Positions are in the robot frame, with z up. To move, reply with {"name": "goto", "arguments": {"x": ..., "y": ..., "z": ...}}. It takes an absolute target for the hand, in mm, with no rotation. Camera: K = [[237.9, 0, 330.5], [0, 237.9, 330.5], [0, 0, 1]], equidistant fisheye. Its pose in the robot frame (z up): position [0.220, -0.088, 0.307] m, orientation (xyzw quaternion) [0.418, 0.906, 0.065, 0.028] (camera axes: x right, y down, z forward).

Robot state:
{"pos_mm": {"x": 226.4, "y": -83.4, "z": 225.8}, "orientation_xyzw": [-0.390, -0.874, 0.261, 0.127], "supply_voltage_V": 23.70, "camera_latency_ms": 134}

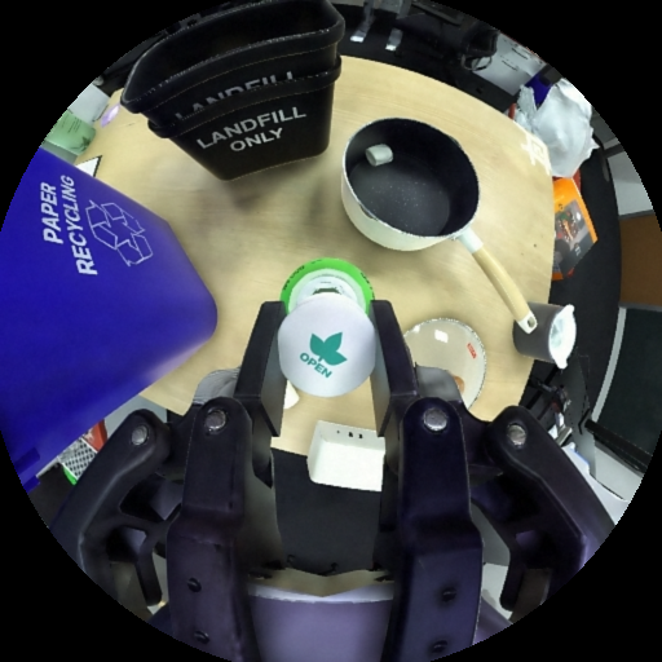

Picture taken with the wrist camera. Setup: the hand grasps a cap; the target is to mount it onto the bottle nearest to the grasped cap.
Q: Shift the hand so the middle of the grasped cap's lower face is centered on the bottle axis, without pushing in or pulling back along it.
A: {"name": "goto", "arguments": {"x": 221.1, "y": -89.0, "z": 225.8}}

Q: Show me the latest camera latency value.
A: 134 ms
